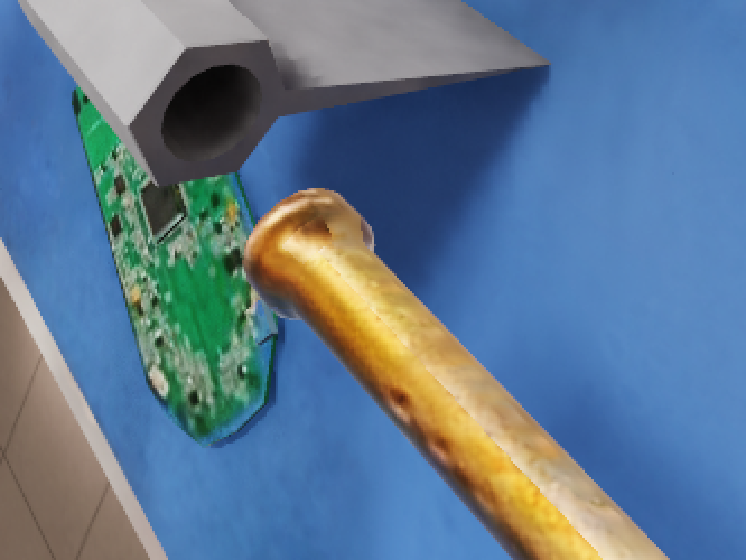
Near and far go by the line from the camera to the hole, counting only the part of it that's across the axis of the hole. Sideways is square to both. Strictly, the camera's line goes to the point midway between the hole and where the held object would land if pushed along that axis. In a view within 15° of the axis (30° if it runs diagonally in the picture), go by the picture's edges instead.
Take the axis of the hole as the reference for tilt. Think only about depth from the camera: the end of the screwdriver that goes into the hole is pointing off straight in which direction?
Away from the camera
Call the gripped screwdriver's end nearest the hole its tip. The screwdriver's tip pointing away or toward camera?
away
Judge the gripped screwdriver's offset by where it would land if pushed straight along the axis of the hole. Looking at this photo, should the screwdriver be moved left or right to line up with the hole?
It should be moved right.
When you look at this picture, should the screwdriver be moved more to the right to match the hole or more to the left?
right
